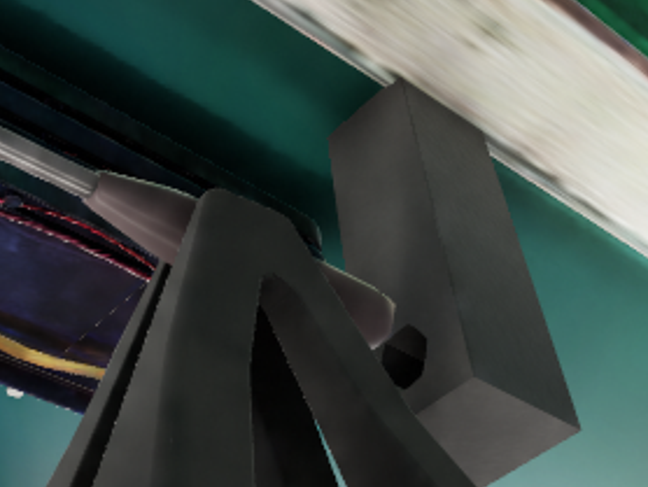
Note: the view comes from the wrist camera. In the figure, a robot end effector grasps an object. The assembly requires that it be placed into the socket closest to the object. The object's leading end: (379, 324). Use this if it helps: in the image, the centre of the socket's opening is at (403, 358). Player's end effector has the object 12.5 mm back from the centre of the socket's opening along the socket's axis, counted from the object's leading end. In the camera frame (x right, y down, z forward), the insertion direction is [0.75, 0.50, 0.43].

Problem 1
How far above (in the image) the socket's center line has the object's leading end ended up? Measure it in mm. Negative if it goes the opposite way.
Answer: 3.3
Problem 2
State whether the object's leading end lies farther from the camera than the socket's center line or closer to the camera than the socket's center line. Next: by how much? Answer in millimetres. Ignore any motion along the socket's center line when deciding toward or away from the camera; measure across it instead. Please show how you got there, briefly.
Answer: Leading end at (379, 324), socket at (403, 358)
Gap along the axis ≈ 12.5 mm
Pushed straight in, it lands at (434, 351)
Its miss has a component of 26.3 px closer to the camera
Scale that way ≈ 4.1 px/mm
Offset = 26.3 / 4.1 = 6.4 mm
Answer: 6.4 mm closer
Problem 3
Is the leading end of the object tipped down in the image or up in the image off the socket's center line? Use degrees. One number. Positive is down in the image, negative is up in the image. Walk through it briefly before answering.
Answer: Leading end at (379, 324)
50 mm back along its center line: (111, 195)
If it were straight, that would be at (115, 192)
The difference has a component of 4.8 px down in the image
At about 7.63 px/mm, that's 4.8 / 7.63 = 0.6 mm
Its tail end leans asin(0.6 / 50) = 1° that way, so its leading end points up in the image
Answer: -1
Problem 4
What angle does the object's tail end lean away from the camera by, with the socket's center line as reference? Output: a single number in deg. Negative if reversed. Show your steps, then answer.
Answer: If it were straight, the object would be seen about 51° from end-on
It's seen about 52° from end-on
Its tail end leans 52 - 51 = 1° farther from the camera, so its leading end points closer to the camera
Answer: 1
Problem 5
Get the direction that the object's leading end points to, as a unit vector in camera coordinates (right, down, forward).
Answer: [0.76, 0.49, 0.43]
